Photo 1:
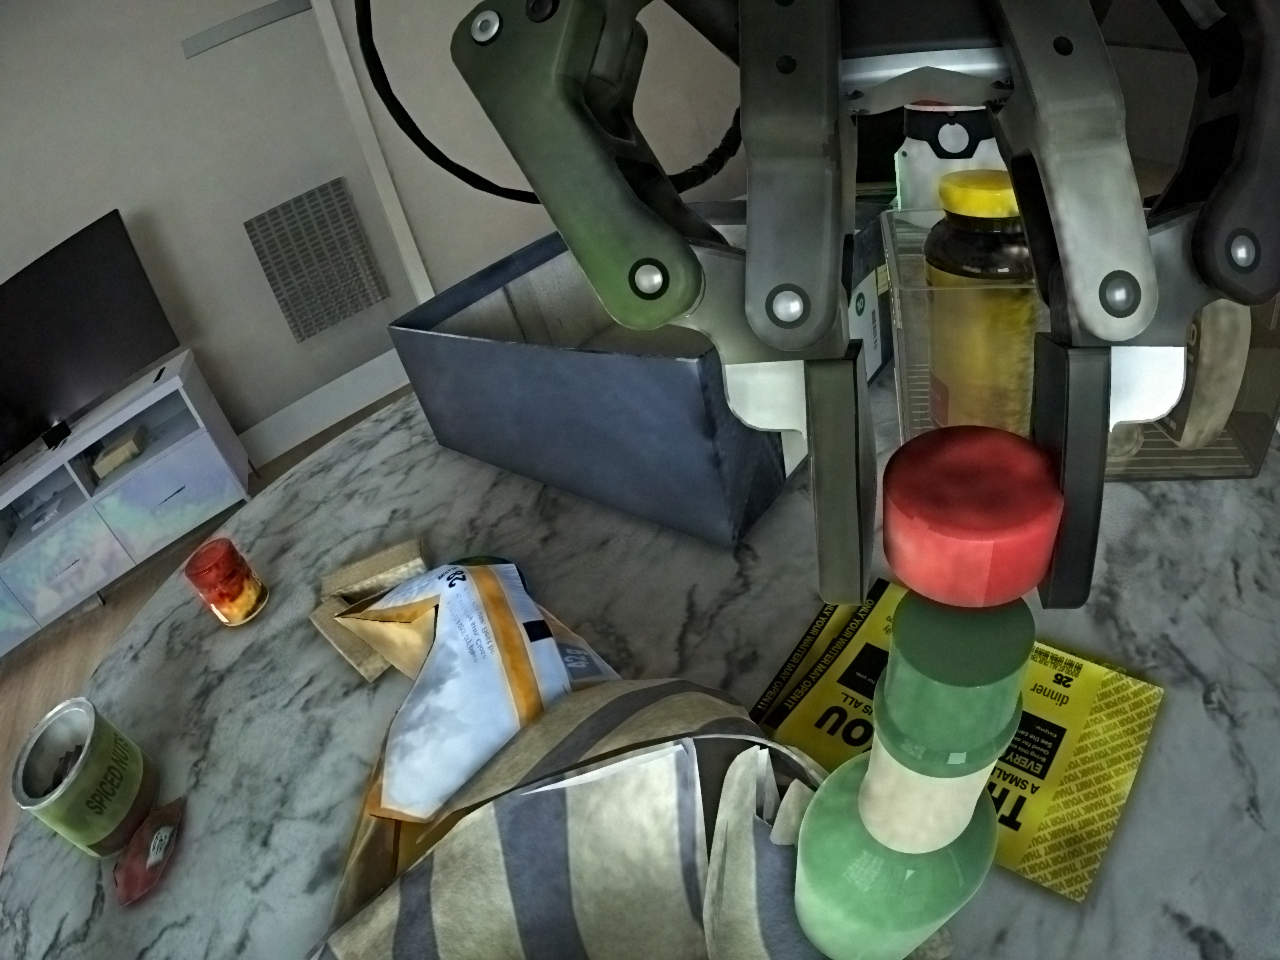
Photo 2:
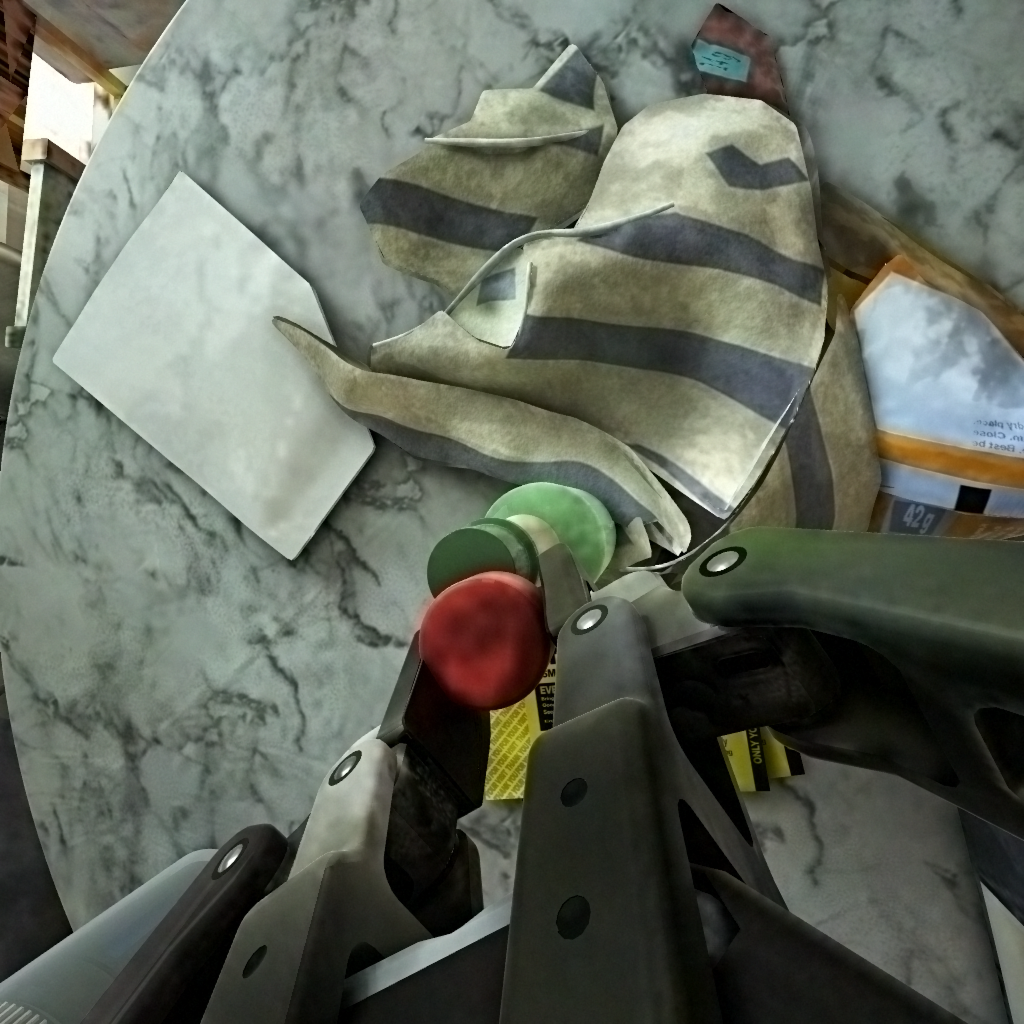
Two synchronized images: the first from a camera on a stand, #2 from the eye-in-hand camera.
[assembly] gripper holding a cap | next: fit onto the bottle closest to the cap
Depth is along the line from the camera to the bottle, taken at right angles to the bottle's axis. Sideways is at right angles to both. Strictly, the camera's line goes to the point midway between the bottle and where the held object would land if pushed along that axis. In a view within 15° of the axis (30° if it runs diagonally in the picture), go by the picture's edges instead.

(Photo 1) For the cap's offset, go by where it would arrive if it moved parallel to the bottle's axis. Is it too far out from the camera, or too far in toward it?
Too far out from the camera, 13.4 mm.
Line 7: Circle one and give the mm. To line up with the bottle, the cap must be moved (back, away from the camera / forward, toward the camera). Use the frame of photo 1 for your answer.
Forward, toward the camera, 13.4 mm
